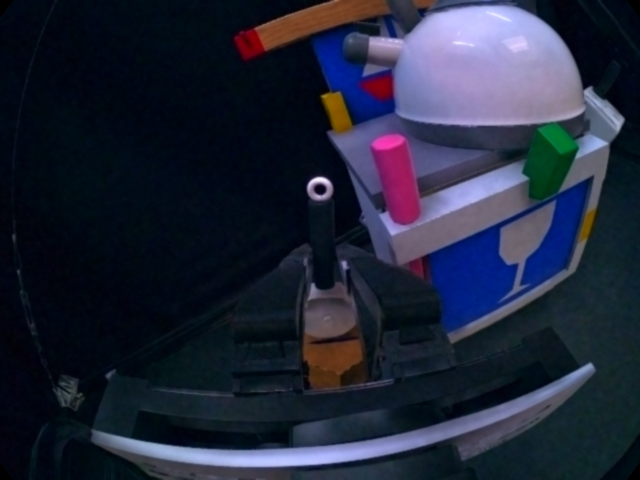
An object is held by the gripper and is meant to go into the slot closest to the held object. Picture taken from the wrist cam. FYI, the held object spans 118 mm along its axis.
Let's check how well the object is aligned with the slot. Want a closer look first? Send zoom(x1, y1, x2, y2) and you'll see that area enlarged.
zoom(220, 180, 440, 400)
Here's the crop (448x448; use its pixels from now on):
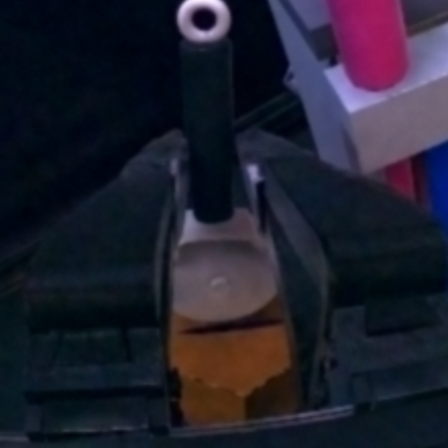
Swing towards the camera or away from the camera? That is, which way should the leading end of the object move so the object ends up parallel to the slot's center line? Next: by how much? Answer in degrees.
Towards, 1 degree
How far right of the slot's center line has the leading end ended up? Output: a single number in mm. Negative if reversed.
-4.3
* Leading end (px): (221, 320)
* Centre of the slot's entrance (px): (234, 327)
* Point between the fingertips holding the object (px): (209, 140)
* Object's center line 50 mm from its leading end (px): (217, 216)
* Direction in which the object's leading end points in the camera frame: [0.05, 0.86, 0.51]
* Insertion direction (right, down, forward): [0.06, 0.87, 0.49]
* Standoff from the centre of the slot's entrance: 6.1 mm
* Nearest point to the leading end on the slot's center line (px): (233, 316)
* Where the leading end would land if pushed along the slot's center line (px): (222, 330)
